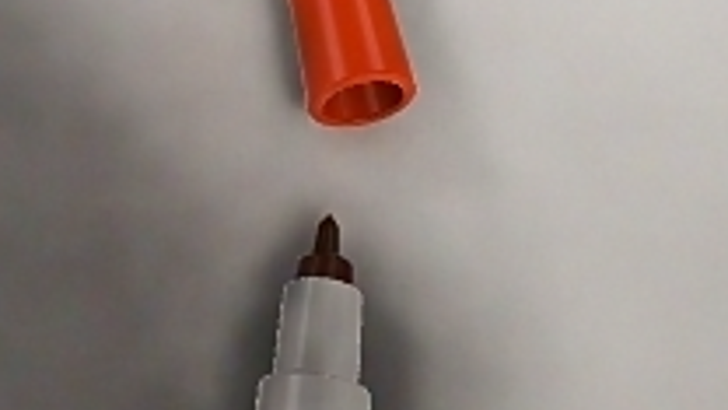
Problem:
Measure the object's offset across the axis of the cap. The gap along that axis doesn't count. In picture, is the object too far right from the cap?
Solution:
No
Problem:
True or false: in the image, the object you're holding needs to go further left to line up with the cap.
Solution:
False
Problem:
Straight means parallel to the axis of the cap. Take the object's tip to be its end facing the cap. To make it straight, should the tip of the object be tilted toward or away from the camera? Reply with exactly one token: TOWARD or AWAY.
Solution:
TOWARD
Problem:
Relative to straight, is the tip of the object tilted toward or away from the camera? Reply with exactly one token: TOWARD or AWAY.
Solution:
AWAY
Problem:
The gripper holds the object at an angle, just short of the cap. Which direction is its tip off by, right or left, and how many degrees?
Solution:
Right, 15 degrees
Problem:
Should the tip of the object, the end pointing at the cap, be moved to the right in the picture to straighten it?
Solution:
No
